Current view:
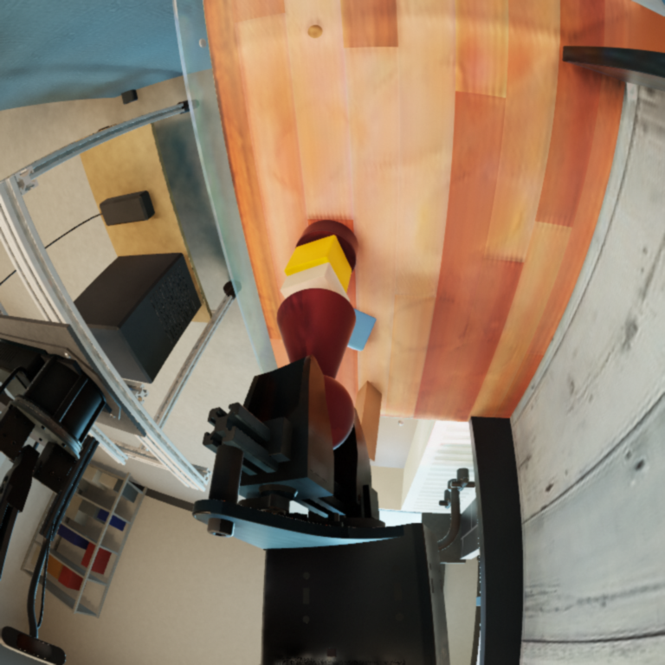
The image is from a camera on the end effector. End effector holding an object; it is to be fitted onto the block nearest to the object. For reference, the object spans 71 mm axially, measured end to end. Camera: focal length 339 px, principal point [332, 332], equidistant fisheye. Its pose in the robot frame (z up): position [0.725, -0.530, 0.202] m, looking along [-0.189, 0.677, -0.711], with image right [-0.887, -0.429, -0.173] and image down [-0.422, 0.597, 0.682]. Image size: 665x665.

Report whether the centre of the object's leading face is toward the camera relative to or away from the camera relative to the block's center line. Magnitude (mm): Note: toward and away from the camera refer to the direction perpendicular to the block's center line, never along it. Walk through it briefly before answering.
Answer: Leading end at [316, 318], block at [313, 303]
Gap along the axis ≈ 18.3 mm
Pushed straight on, it lands at [323, 296]
Its miss has a component of 9.6 px toward the camera
Scale that way ≈ 1.4 px/mm
Offset = 9.6 / 1.4 = 6.9 mm
Final answer: toward, 6.9 mm

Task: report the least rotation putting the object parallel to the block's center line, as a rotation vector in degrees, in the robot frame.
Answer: [-4, 10, 0]

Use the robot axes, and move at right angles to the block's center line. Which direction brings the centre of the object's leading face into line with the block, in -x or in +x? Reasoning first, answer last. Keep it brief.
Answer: Move right ≈ -4.0 mm, along [-0.99, -0.17, 0.00]
Move away from the camera ≈ 6.9 mm, along [-0.17, 0.99, 0.00]
x: -4.0 × -0.99 + 6.9 × -0.17 = 2.8 mm
Final answer: +x

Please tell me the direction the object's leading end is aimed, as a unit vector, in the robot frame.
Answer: [0.18, 0.07, -0.98]
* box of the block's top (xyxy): [278, 275, 347, 327]
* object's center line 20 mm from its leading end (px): [315, 347]
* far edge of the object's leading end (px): [307, 344]
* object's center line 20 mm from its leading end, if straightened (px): [307, 346]
